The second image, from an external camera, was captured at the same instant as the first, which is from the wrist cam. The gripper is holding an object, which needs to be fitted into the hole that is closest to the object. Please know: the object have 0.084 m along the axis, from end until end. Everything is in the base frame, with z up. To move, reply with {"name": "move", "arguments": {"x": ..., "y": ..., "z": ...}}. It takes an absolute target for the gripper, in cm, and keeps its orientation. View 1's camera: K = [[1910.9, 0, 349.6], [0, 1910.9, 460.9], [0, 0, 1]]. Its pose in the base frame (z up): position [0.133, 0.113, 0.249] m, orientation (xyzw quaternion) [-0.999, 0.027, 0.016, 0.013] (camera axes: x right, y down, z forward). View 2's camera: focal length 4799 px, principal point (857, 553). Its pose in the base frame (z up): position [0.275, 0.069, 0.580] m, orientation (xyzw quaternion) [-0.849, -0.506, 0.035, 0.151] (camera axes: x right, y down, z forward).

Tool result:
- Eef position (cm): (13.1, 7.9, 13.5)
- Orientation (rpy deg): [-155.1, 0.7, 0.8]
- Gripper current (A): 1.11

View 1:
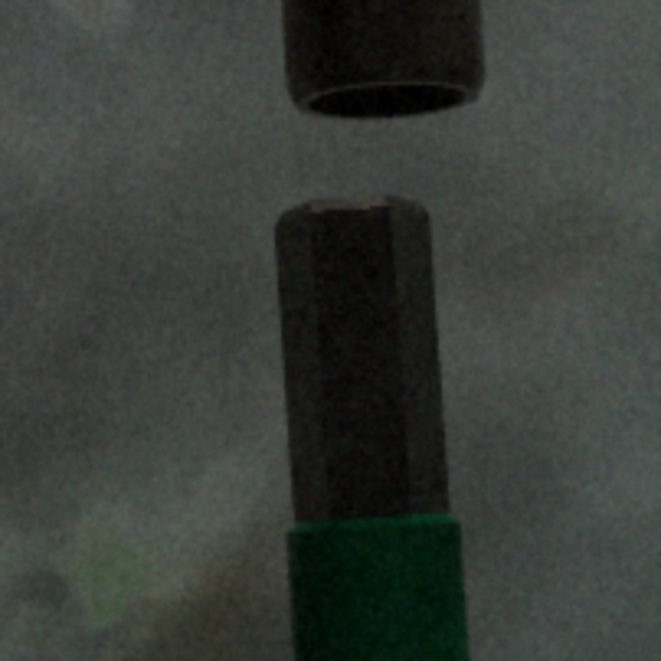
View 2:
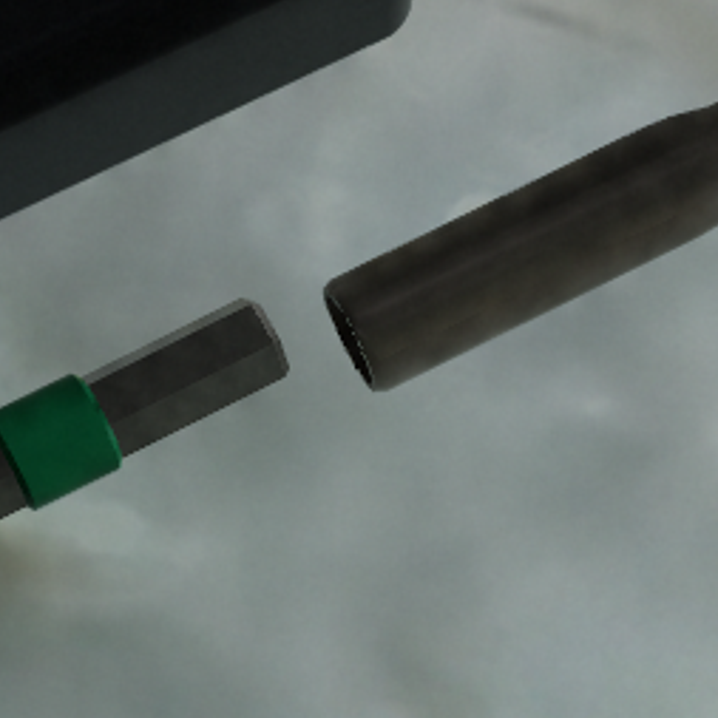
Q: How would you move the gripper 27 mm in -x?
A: {"name": "move", "arguments": {"x": 10.4, "y": 7.9, "z": 13.5}}
